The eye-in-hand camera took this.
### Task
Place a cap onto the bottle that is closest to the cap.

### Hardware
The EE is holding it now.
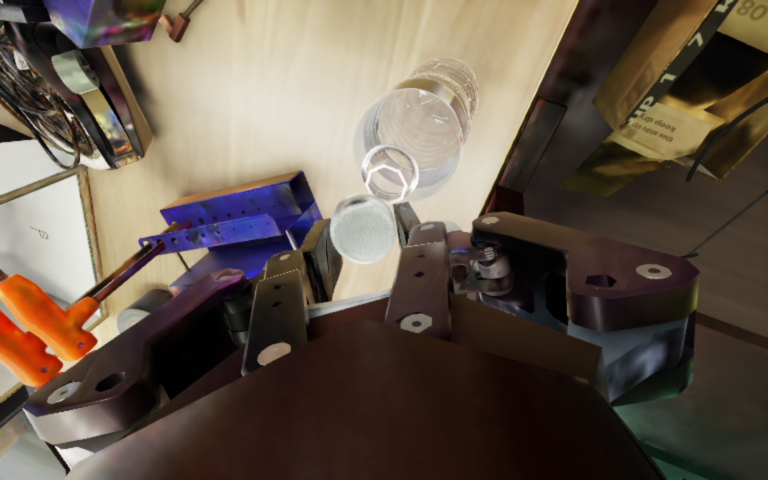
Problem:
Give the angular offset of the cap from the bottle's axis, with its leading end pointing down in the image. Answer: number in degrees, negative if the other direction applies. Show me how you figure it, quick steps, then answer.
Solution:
Leading end at [363, 223]
10 mm back along its center line: [362, 231]
If it were straight, that would be at [355, 236]
The difference has a component of 4.6 px up in the image
At about 2.2 px/mm, that's 4.6 / 2.2 = 2.1 mm
Its back end leans asin(2.1 / 10) = 12° that way, so its leading end points down in the image
Answer: 12

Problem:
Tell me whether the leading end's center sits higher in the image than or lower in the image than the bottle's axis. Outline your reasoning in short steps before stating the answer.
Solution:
Leading end at [363, 223], bottle at [385, 185]
Gap along the axis ≈ 36.6 mm
Pushed straight on, it lands at [385, 188]
Its miss has a component of 3.4 px down in the image
Scale that way ≈ 1.89 px/mm
Offset = 3.4 / 1.89 = 1.8 mm
Answer: Lower

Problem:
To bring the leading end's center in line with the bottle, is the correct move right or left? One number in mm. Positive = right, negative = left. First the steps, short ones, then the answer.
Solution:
Leading end at [363, 223], bottle at [385, 185]
Gap along the axis ≈ 36.6 mm
Pushed straight on, it lands at [385, 188]
Its miss has a component of 0.0 px left
Scale that way ≈ 1.99 px/mm
Offset = 0.0 / 1.99 = 0.0 mm
Answer: 0.0

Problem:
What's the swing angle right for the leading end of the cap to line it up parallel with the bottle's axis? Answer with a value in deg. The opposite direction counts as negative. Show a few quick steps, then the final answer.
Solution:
Leading end at [363, 223]
10 mm back along its center line: [362, 231]
If it were straight, that would be at [355, 236]
The difference has a component of 6.7 px right
At about 2.46 px/mm, that's 6.7 / 2.46 = 2.7 mm
Its back end leans asin(2.7 / 10) = 16° that way, so its leading end points left
Answer: 16
